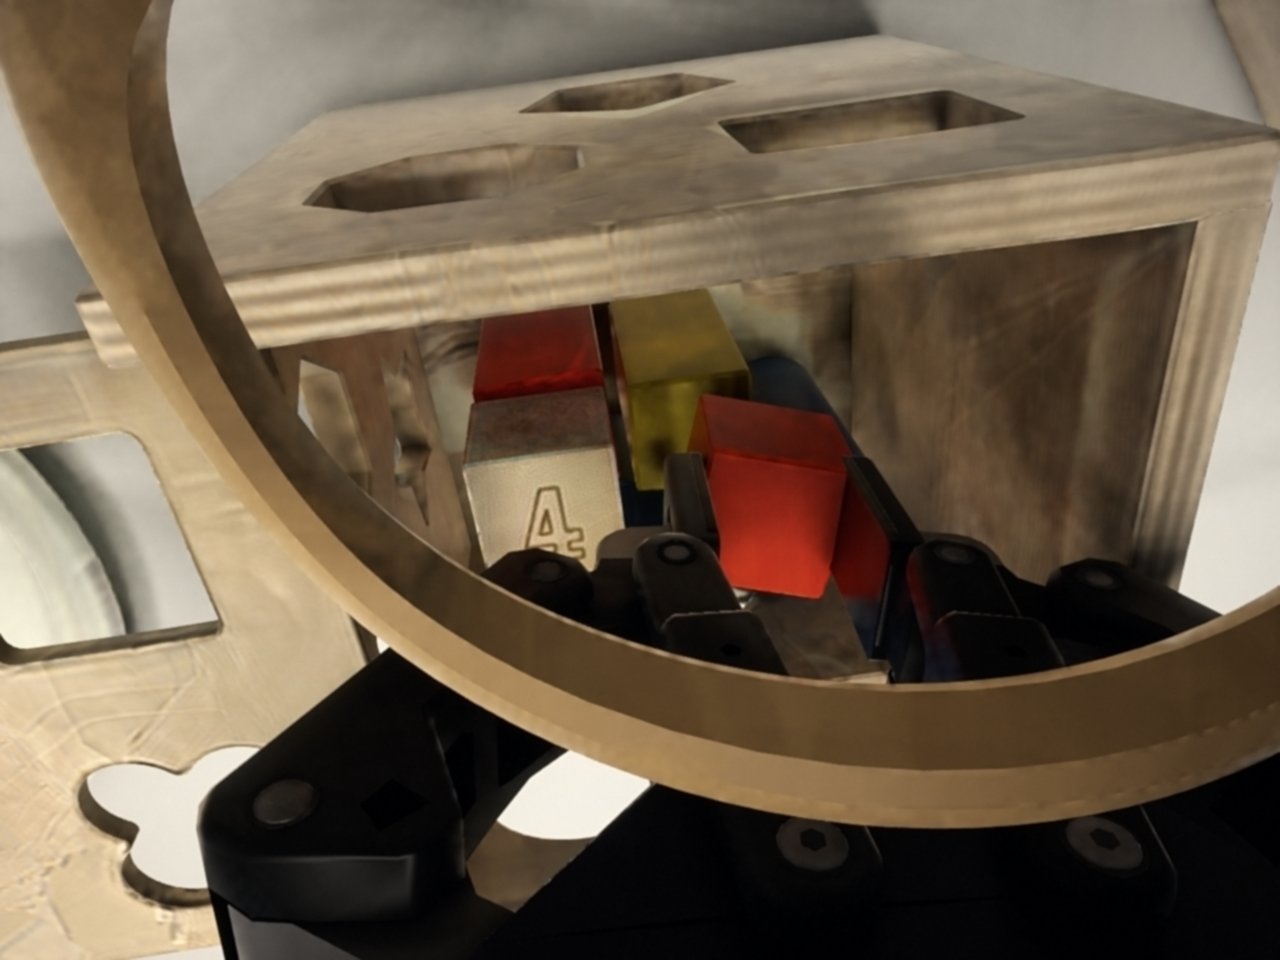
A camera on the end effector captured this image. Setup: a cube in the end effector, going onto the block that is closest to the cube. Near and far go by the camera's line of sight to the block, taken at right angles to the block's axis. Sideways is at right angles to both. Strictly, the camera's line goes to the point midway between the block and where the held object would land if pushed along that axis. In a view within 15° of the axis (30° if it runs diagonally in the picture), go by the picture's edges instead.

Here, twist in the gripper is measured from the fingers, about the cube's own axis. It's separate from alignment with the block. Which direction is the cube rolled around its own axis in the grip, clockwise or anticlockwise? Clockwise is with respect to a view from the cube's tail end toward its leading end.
Clockwise

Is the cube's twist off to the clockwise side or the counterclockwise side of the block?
clockwise

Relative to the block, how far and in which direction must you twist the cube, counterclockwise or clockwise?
Twist it 16° counterclockwise.

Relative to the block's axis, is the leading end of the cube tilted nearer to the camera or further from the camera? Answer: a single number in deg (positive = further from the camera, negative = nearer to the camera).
+4

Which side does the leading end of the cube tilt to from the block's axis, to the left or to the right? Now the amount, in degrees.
Right, 4 deg

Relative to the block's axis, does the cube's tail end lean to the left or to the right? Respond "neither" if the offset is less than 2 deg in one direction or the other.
Left

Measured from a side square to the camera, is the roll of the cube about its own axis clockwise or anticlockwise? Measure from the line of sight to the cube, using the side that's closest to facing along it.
Clockwise

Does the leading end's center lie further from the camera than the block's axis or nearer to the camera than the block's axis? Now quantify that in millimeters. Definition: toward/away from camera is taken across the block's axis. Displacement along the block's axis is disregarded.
Further, 3.7 mm

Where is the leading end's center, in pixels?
[750, 463]

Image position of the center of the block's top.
[693, 434]

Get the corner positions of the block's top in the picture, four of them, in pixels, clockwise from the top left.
[625, 385], [752, 369], [755, 479], [637, 495]

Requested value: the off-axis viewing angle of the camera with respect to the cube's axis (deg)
28 deg

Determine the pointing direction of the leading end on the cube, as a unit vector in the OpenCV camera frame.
[-0.02, -0.46, 0.89]

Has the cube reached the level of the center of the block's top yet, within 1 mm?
No

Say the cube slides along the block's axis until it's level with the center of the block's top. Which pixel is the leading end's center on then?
[737, 432]

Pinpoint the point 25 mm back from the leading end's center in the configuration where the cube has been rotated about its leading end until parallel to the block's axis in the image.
[777, 528]

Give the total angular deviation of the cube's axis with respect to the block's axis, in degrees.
6 deg
